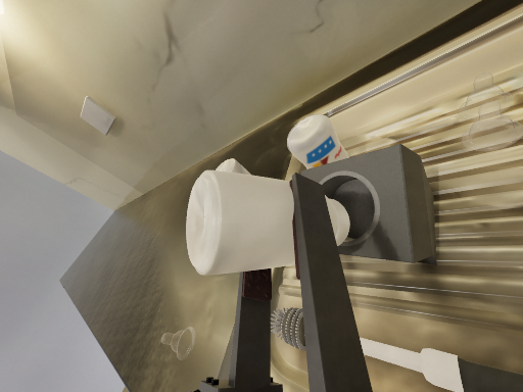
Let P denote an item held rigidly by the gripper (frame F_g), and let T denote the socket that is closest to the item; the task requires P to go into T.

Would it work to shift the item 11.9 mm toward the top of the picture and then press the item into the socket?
No. Swing the item's back end 5° nearer to the camera, pivoting on its leading end. Then make that move, and push it straight in.
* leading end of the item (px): (329, 222)
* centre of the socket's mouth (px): (339, 208)
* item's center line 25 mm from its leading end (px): (305, 222)
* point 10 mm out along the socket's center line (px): (332, 207)
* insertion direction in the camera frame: [0.79, 0.07, 0.61]
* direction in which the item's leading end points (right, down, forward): [0.84, 0.08, 0.54]
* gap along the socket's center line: 16.9 mm
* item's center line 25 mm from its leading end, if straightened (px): (308, 223)
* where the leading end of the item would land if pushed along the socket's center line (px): (341, 222)
